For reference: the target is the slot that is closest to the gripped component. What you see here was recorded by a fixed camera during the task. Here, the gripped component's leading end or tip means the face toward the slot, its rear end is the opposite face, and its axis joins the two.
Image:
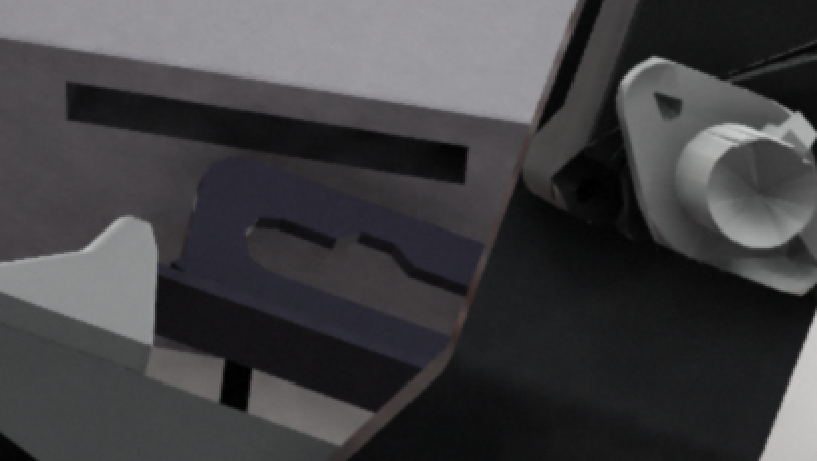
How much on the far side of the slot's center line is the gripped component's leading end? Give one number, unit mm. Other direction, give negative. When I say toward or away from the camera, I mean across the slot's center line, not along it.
-7.3
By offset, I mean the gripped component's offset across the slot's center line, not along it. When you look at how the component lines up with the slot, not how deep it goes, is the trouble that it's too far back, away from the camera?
No
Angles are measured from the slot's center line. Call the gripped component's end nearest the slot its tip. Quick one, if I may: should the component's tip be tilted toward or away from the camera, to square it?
Toward
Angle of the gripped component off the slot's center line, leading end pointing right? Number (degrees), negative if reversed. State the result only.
0
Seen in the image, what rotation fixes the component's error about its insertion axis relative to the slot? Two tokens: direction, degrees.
anticlockwise 16
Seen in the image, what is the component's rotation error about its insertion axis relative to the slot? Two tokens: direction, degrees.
clockwise 16
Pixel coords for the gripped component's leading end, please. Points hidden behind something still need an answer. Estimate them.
(382, 212)
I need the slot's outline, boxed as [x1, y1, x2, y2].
[66, 81, 468, 185]
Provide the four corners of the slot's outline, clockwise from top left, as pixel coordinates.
(66, 81), (468, 146), (464, 185), (67, 119)
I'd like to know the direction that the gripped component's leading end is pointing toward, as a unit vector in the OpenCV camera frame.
[0.17, -0.70, 0.69]
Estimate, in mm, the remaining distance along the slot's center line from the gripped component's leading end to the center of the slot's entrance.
12.8 mm
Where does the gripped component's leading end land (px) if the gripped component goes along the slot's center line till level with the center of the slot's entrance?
(401, 123)
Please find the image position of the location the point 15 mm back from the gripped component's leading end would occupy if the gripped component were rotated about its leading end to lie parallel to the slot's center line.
(358, 321)
